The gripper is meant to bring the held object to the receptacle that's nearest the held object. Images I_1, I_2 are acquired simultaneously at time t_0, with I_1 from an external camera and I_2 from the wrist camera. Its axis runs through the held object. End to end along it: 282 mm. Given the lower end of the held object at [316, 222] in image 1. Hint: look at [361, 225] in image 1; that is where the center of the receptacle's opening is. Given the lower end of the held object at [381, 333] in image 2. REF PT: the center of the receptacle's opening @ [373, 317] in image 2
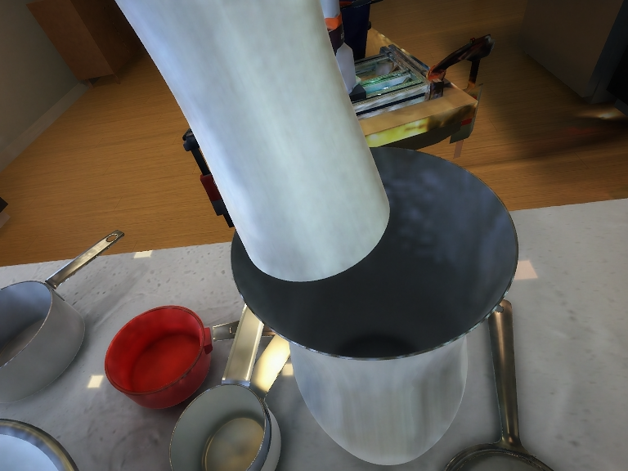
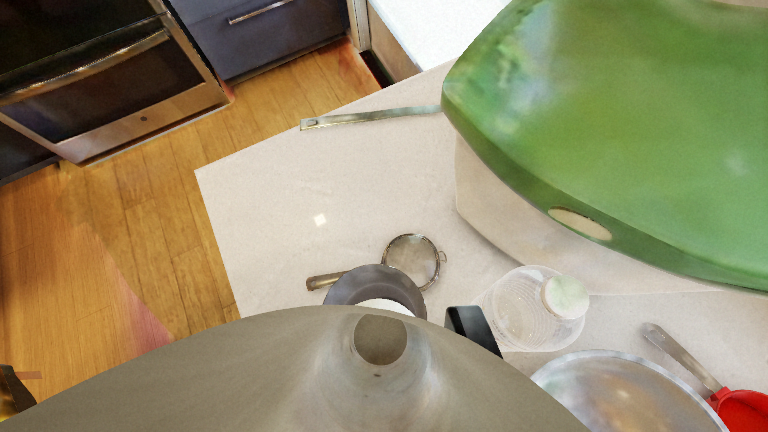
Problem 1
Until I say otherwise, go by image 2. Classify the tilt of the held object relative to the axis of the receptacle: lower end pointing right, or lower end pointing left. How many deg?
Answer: Left, 3.3 deg
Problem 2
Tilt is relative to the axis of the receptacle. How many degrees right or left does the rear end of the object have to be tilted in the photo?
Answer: 3.3° left.
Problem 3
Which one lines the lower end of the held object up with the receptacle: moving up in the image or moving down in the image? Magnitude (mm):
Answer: Up, 11.4 mm
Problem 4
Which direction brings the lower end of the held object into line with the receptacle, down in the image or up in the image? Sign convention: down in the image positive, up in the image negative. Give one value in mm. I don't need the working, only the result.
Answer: -11.4
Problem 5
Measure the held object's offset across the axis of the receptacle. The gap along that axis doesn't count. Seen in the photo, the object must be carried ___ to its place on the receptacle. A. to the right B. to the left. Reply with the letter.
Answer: B
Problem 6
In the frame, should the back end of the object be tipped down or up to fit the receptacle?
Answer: up
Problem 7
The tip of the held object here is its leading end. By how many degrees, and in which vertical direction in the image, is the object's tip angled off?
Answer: 5.8° up
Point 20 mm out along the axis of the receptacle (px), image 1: [356, 171]
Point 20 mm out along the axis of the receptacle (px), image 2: [371, 314]
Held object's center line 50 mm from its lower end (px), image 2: [381, 337]
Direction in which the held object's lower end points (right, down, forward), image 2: [-0.01, 0.28, 0.96]
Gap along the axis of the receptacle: 3.8 mm
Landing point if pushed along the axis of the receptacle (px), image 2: [381, 333]
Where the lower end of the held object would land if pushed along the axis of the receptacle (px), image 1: [318, 231]
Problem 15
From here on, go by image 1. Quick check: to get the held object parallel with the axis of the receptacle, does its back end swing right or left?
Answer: Right
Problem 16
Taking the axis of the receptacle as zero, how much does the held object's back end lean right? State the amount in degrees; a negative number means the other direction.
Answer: -6.7
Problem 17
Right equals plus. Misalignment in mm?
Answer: -12.9 mm
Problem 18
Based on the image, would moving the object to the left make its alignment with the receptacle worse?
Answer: Yes
